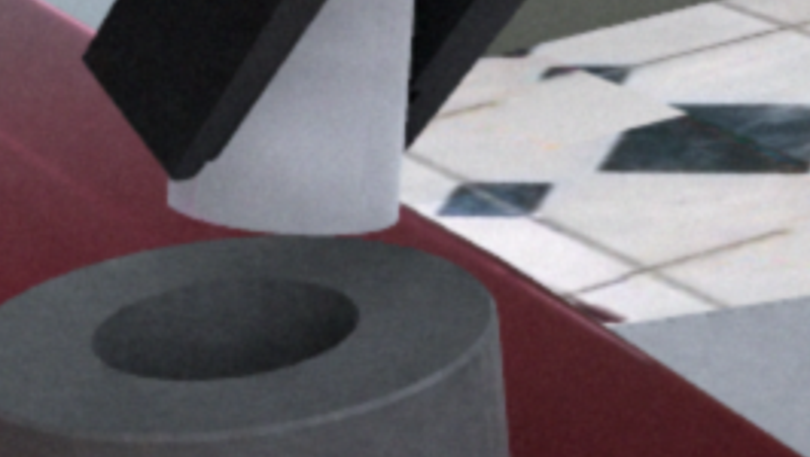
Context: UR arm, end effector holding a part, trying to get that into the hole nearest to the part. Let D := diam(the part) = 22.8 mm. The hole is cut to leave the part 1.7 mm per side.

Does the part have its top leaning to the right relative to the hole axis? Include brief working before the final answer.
Leading end at [282, 208]
10 mm back along its center line: [291, 106]
If it were straight, that would be at [272, 109]
The difference has a component of 19.1 px to the right
At about 10.48 px/mm, that's 19.1 / 10.48 = 1.8 mm
Its top leans asin(1.8 / 10) = 10° that way, so its leading end points to the left
=> Yes
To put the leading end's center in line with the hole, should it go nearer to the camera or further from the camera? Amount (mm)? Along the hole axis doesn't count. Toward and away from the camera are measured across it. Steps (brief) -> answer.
Leading end at [282, 208], hole at [225, 327]
Gap along the axis ≈ 9.0 mm
Pushed straight in, it lands at [291, 296]
Its miss has a component of 24.2 px further from the camera
Scale that way ≈ 3.69 px/mm
Offset = 24.2 / 3.69 = 6.6 mm
=> 6.6 mm nearer
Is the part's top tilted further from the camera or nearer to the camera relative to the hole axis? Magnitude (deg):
7° further
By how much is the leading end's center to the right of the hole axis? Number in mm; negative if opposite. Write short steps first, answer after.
Leading end at [282, 208], hole at [225, 327]
Gap along the axis ≈ 9.0 mm
Pushed straight in, it lands at [291, 296]
Its miss has a component of 69.5 px to the right
Scale that way ≈ 10.43 px/mm
Offset = 69.5 / 10.43 = 6.7 mm
=> +6.7
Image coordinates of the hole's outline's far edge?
[221, 280]
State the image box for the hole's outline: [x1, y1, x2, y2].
[91, 278, 359, 381]
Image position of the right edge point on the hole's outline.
[362, 312]
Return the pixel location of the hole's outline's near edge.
[229, 378]
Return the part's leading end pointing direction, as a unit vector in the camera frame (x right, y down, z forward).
[-0.09, 0.98, 0.17]
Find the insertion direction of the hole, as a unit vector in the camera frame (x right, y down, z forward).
[0.09, 0.95, 0.30]
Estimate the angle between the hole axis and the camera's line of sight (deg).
69
